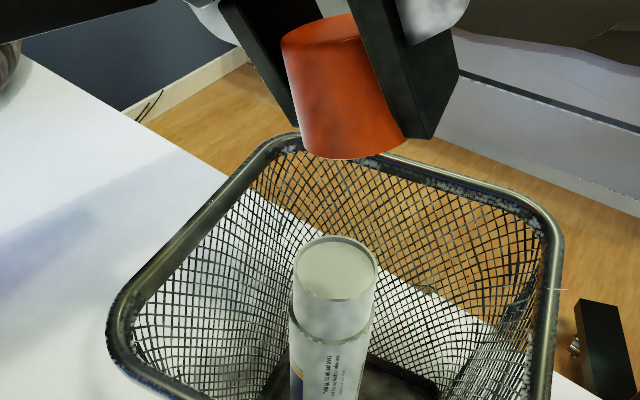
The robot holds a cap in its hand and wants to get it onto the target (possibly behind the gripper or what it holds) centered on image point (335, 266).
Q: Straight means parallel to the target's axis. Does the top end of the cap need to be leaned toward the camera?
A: Yes

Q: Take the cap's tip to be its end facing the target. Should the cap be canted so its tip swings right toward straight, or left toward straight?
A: Left

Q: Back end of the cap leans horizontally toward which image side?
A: Left

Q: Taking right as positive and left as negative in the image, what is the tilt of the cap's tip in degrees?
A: 14.6°

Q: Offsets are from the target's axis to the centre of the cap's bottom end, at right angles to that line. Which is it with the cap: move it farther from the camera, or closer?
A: Move it closer to the camera, 10.3 mm.

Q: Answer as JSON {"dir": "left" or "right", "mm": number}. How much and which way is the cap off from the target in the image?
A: {"dir": "right", "mm": 2.6}

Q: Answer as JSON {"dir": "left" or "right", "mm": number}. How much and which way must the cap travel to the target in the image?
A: {"dir": "left", "mm": 2.6}
